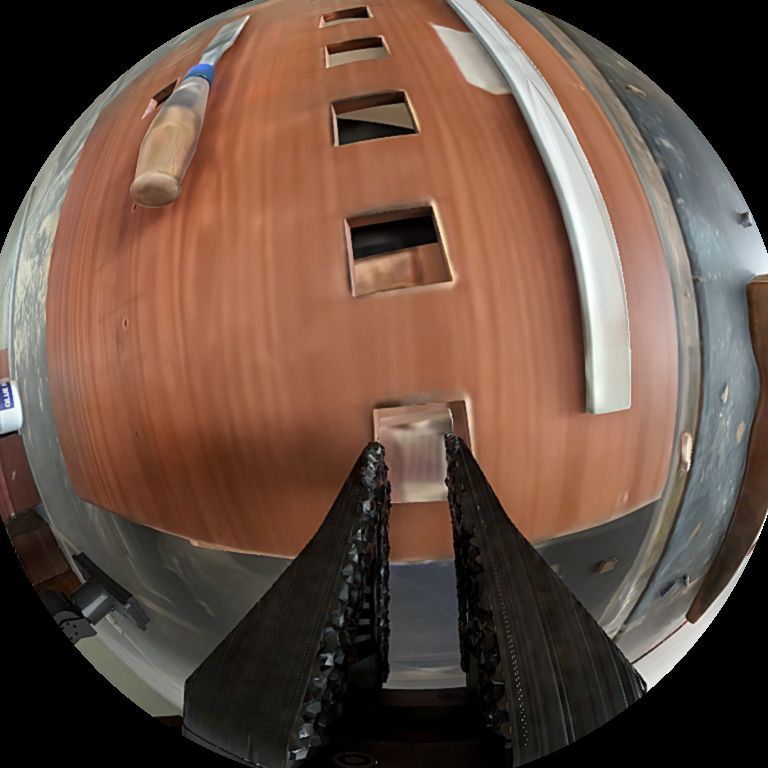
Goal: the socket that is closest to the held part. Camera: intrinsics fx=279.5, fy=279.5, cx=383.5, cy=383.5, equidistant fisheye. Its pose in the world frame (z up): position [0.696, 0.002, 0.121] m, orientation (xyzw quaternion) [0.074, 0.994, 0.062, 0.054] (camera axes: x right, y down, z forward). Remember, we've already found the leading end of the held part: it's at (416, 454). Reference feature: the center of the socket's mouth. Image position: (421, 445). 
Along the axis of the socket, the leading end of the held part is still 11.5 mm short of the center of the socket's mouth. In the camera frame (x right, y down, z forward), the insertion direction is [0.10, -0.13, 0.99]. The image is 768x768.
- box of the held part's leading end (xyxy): [374, 406, 450, 491]
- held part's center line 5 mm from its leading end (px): (416, 464)
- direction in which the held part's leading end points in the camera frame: [0.09, -0.42, 0.90]
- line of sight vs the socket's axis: 20.1 degrees
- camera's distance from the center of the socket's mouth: 10.2 cm
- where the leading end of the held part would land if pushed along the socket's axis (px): (415, 442)

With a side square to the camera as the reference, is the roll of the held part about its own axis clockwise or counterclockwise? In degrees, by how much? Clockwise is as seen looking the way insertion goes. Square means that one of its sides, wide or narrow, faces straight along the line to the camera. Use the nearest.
counterclockwise, 4.0 degrees

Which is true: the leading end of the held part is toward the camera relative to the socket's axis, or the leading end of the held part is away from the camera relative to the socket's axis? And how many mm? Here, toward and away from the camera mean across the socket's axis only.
toward, 1.1 mm

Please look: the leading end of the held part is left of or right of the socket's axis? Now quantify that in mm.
left, 2.1 mm

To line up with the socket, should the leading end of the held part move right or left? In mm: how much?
right, 2.1 mm

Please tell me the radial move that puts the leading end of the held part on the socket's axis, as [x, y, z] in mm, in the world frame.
[-2.0, 1.2, 0.0]

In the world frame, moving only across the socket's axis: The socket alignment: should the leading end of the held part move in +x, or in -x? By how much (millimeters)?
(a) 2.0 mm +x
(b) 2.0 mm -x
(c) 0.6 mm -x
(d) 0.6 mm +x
b

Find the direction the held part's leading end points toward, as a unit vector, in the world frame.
[-0.04, -0.30, -0.95]

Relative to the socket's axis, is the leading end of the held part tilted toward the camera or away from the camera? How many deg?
toward, 17.5 degrees

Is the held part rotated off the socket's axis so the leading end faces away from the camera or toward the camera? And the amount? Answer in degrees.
toward, 17.5 degrees

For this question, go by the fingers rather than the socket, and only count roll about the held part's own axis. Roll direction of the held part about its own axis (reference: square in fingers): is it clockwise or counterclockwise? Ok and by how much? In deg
clockwise, 0.8 degrees

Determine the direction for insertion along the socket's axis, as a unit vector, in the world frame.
[0.00, 0.00, -1.00]
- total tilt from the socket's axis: 17.6 degrees
